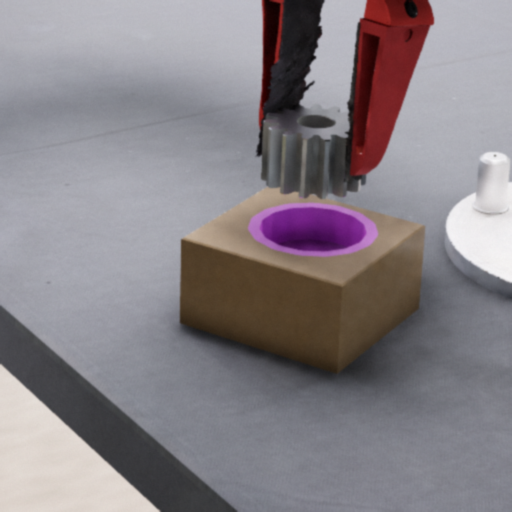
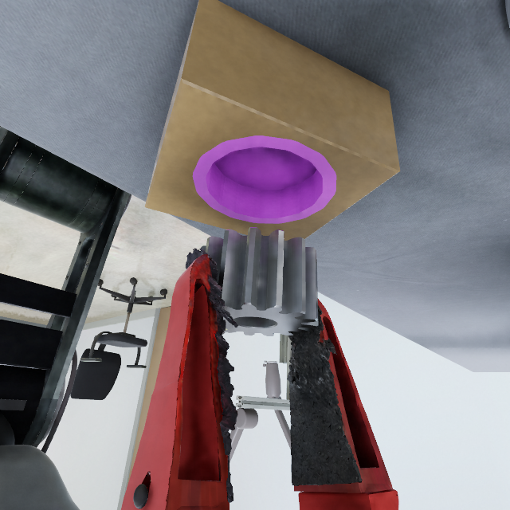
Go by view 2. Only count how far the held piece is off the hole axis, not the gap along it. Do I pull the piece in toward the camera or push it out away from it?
Pull it in toward the camera, 7.1 mm.
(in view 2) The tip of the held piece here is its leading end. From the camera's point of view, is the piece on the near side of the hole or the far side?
The far side.
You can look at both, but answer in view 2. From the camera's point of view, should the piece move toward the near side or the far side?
Toward the near side.
